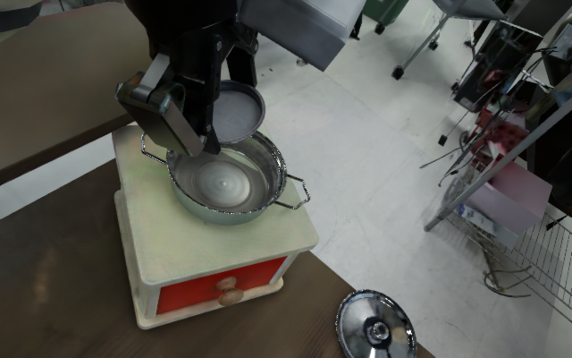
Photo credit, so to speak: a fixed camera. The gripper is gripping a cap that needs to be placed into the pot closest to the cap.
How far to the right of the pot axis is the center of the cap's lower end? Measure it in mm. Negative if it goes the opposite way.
-14
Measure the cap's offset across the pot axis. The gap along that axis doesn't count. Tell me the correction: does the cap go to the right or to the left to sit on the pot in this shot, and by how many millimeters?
To the right, 14 millimeters
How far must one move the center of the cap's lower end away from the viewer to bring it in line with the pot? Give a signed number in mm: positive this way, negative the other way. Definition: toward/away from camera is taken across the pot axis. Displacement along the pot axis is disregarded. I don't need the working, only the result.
-30
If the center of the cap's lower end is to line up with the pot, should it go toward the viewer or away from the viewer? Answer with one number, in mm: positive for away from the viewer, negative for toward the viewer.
-30
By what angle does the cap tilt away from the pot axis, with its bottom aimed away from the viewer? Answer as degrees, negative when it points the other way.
12
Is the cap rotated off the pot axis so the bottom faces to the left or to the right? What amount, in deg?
17° right
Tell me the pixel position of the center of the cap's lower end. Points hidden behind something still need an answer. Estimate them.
(226, 116)
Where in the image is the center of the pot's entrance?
(229, 162)
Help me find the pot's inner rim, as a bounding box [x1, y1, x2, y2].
[168, 120, 285, 211]
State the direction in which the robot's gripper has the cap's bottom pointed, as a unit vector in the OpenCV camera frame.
[0.00, 0.50, 0.87]
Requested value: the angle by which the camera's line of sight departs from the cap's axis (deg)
40
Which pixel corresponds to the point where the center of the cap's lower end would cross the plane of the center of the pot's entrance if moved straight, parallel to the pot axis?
(221, 132)
